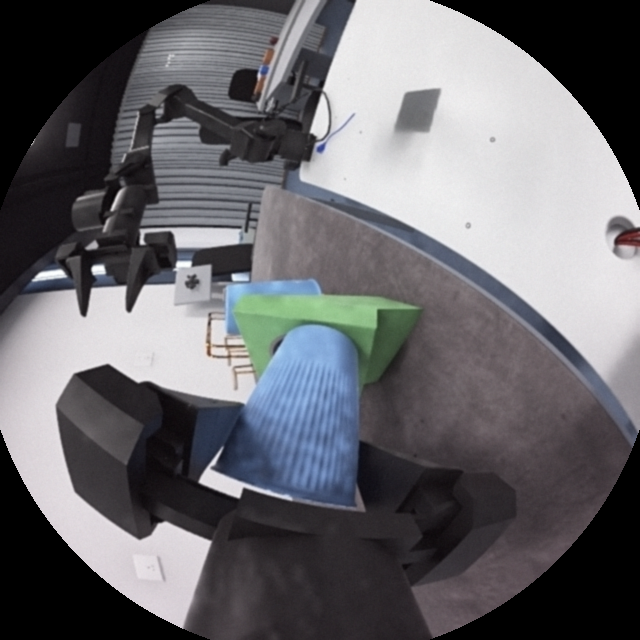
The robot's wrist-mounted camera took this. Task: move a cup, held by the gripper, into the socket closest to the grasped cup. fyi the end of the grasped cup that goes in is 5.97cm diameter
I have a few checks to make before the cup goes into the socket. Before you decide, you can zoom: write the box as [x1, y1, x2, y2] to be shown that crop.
[150, 200, 450, 500]
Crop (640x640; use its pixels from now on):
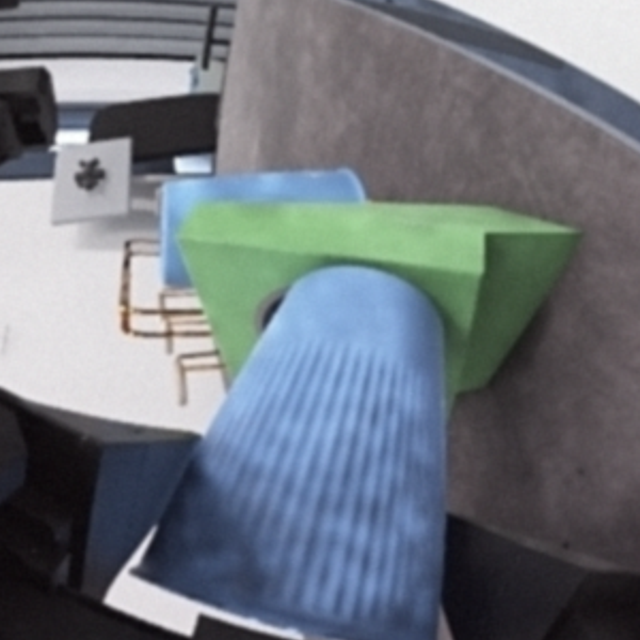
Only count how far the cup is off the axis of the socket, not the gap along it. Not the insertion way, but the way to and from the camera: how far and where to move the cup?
22 mm farther from the camera
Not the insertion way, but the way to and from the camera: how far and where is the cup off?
22 mm too close to the camera
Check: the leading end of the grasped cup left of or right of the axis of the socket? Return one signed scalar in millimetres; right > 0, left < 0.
7
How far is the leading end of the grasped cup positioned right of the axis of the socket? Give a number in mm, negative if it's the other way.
7
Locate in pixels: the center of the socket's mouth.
[338, 344]
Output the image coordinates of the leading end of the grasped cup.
[363, 320]
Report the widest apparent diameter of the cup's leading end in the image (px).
158 px
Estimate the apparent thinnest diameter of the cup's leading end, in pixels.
97 px
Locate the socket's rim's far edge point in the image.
[328, 381]
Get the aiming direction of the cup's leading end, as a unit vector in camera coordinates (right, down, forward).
[0.20, -0.69, 0.70]
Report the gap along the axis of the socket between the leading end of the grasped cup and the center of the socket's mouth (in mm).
2 mm
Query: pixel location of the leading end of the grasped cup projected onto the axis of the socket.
[336, 348]
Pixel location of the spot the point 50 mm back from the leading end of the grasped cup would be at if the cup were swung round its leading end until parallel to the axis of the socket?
[330, 445]
